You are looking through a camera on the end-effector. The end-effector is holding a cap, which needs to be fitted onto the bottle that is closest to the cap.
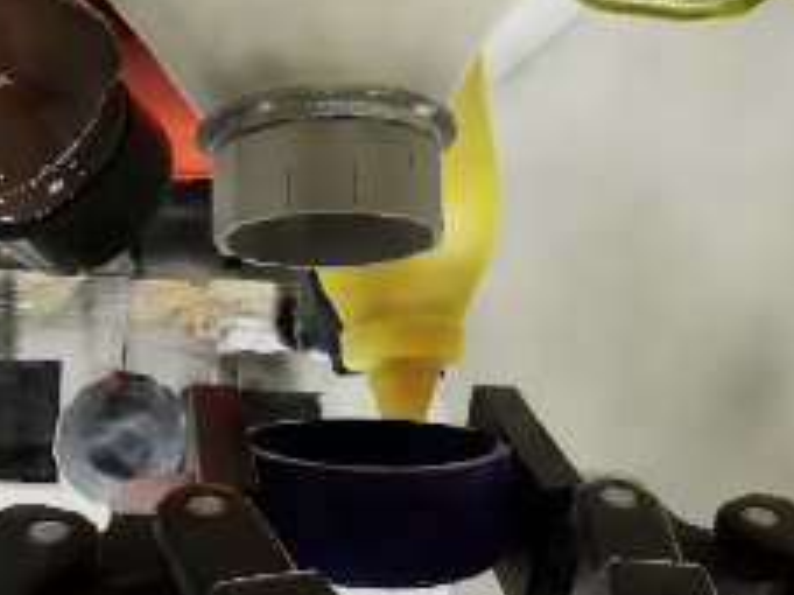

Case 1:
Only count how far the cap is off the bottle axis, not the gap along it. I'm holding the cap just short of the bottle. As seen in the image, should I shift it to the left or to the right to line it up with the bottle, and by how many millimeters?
To the left, 5.9 mm
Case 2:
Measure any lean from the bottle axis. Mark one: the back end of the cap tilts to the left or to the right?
left
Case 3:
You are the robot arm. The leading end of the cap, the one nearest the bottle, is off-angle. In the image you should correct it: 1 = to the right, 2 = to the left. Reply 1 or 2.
2
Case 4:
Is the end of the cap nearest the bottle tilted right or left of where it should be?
right
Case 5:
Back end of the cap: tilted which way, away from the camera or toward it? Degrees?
Away from the camera, 15°
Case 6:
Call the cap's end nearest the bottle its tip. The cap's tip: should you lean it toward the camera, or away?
away
